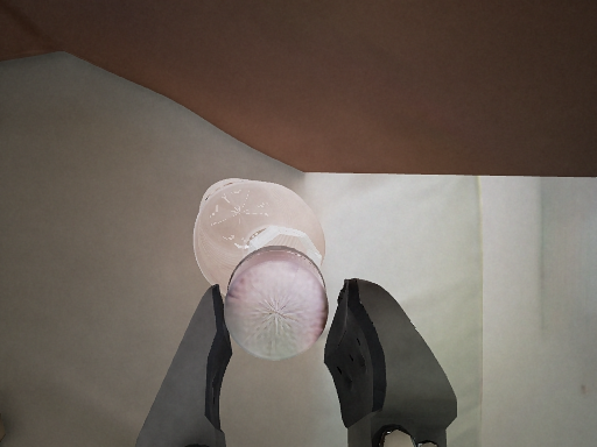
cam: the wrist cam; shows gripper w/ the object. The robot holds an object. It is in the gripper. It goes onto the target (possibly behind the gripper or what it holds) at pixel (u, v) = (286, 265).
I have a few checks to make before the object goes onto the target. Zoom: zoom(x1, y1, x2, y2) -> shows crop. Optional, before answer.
zoom(160, 180, 360, 380)
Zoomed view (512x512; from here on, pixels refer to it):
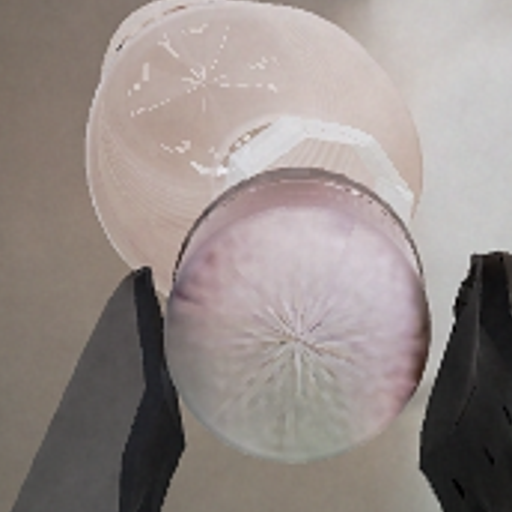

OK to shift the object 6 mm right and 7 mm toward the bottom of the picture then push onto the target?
Not yet. That move goes the wrong way. Swing the object's tail end 9° right, pivoting on its leading end. Shift the object 6 mm right and 7 mm toward the top of the picture. Then push it straight on.
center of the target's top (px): x=324, y=219
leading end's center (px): x=299, y=290
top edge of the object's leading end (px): x=298, y=166
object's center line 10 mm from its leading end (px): x=300, y=312
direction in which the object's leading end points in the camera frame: [-0.07, -0.11, 0.99]
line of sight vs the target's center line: 16°
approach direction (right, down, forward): [-0.24, -0.09, 0.97]
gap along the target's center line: 11 mm
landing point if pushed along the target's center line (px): x=284, y=271
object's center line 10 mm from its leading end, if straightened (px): x=314, y=310
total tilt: 9°
